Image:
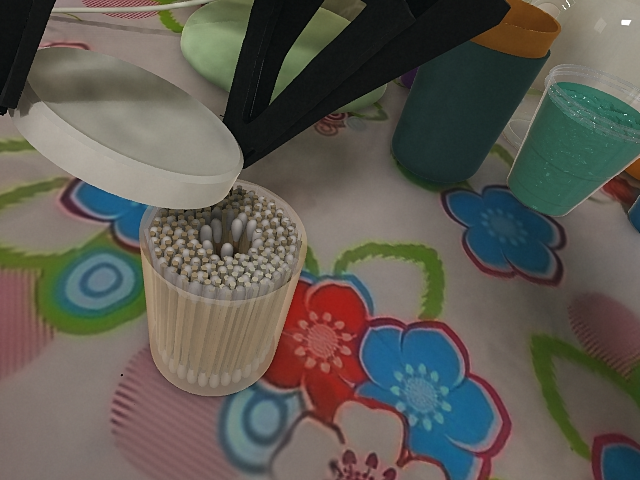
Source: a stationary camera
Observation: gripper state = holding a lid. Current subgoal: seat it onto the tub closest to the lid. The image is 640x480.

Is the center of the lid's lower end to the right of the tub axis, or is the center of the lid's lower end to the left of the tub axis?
left
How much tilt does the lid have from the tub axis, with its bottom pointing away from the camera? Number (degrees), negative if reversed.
-8
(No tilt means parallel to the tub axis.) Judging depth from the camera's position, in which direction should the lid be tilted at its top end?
Toward the camera's position
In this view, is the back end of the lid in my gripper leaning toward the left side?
No
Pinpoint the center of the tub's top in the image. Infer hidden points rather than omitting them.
[226, 229]
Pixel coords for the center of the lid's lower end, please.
[133, 138]
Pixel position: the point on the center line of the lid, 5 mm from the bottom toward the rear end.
[140, 123]
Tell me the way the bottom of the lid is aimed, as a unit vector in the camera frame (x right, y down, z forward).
[-0.54, 0.71, 0.46]
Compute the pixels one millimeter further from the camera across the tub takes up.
2.2
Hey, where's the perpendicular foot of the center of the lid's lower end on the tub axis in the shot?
[235, 150]
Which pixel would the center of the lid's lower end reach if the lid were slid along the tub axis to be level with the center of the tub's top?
[141, 224]
